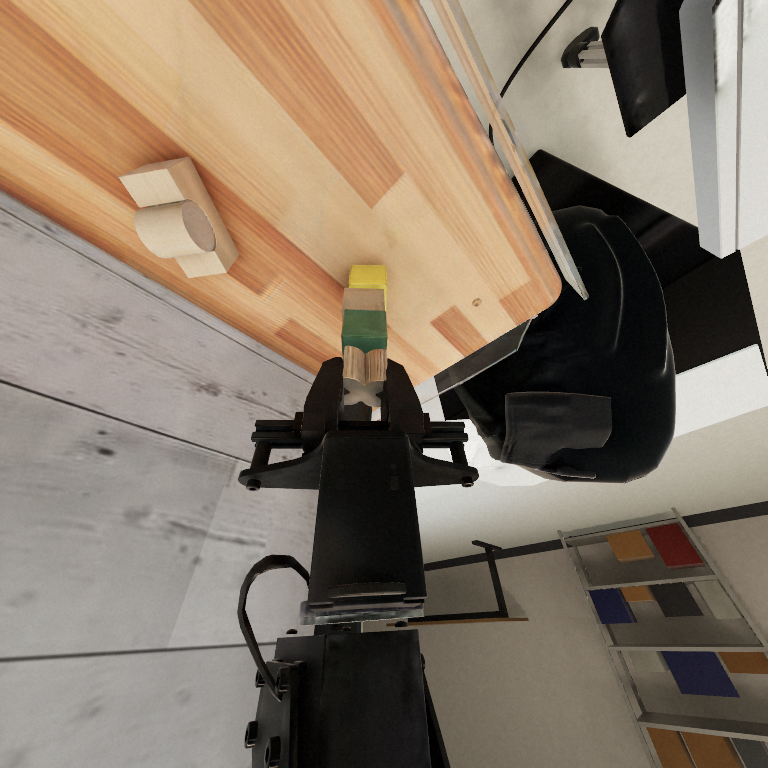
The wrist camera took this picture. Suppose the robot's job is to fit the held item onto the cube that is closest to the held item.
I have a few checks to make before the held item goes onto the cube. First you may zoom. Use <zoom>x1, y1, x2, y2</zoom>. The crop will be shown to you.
<zoom>310, 280, 430, 400</zoom>
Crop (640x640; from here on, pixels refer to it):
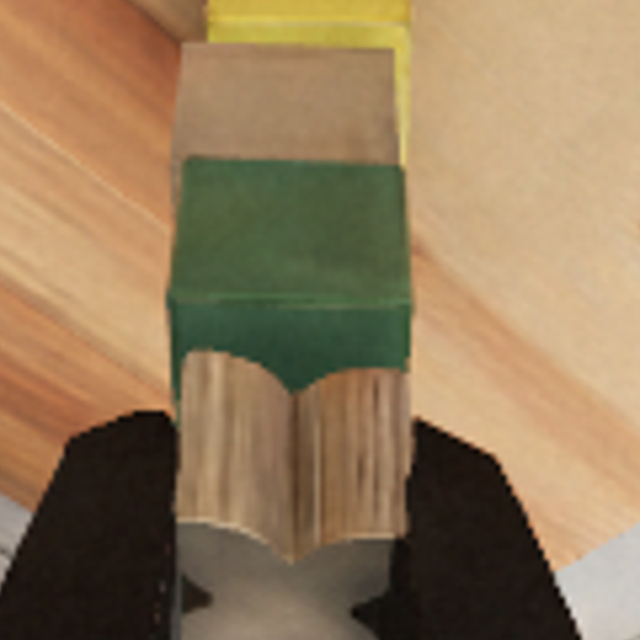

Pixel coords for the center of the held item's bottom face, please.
(285, 436)

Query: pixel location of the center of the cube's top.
(289, 393)

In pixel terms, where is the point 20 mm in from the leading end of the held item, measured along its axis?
(282, 573)

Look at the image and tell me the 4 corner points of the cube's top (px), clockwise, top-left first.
(163, 295), (416, 302), (400, 480), (176, 475)

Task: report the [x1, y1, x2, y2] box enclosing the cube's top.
[163, 295, 416, 480]

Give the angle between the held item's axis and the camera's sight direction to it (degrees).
45°

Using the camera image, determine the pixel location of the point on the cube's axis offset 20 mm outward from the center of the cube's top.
(286, 514)

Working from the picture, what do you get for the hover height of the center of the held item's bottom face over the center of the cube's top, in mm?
13.2 mm

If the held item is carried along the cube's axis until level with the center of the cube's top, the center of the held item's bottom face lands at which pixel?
(288, 358)

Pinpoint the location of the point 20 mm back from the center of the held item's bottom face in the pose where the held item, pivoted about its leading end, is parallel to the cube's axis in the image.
(282, 571)

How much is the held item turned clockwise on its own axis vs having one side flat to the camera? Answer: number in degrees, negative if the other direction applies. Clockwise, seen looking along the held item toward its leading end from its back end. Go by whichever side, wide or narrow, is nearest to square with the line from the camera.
5

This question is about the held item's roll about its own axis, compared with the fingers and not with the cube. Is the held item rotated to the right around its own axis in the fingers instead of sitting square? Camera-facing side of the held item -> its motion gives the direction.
yes

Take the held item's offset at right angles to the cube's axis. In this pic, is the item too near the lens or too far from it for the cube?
Too near

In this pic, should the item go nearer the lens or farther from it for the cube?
Farther

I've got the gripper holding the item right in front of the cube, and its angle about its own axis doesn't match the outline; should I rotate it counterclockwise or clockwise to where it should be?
Rotate it 6° counterclockwise.

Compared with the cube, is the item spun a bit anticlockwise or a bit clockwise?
clockwise
